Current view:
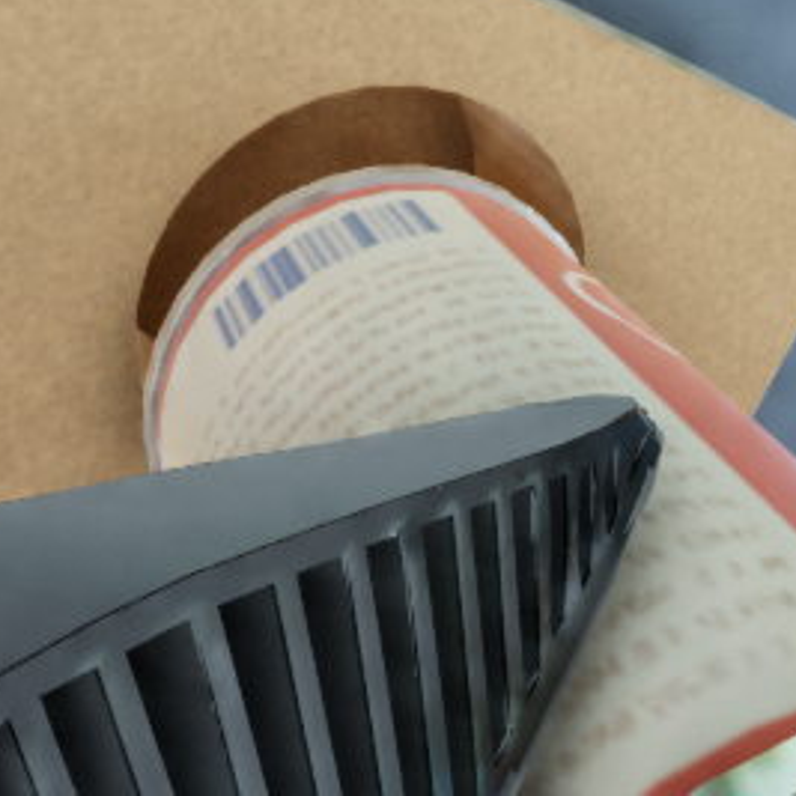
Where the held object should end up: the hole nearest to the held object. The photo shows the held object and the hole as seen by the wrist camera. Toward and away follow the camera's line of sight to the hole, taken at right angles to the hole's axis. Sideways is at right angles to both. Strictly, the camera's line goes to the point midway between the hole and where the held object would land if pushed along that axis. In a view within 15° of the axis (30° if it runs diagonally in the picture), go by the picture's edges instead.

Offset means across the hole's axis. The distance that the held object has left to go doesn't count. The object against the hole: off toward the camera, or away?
away

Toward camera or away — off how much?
4.8 mm away from the camera.

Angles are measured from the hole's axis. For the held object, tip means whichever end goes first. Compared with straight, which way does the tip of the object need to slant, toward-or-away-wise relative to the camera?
Toward the camera

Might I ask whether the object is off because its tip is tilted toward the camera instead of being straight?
No

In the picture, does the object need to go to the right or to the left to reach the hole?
It needs to go to the right.
